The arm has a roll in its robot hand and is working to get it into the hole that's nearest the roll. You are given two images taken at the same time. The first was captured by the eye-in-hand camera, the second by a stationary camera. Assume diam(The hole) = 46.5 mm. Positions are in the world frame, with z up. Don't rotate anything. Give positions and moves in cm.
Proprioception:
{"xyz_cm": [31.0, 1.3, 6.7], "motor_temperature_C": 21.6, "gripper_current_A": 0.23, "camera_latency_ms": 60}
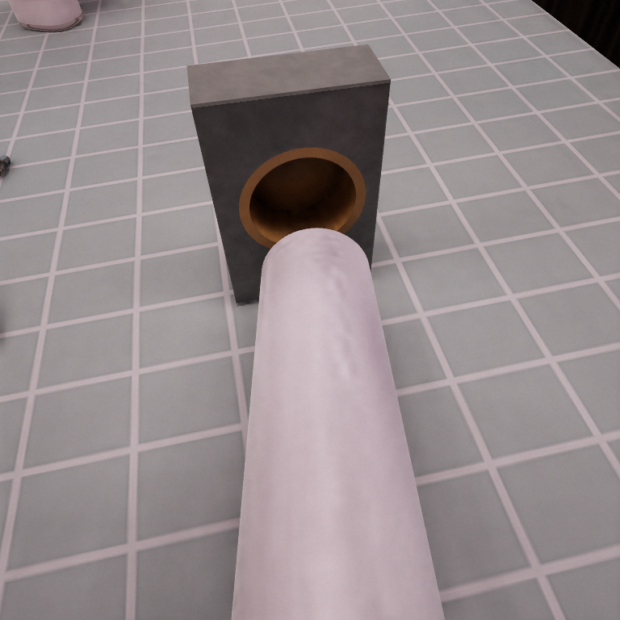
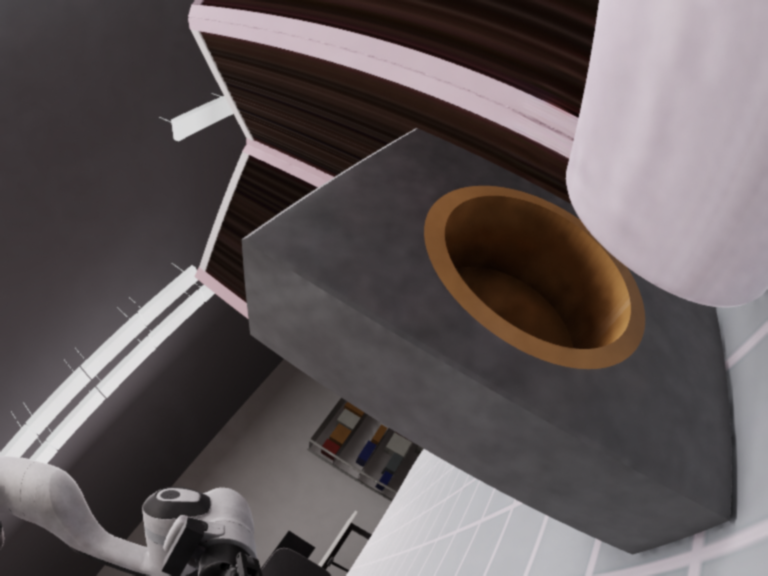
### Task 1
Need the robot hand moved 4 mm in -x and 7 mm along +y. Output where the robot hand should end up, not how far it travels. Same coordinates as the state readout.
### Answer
[30.6, 2.0, 6.7]
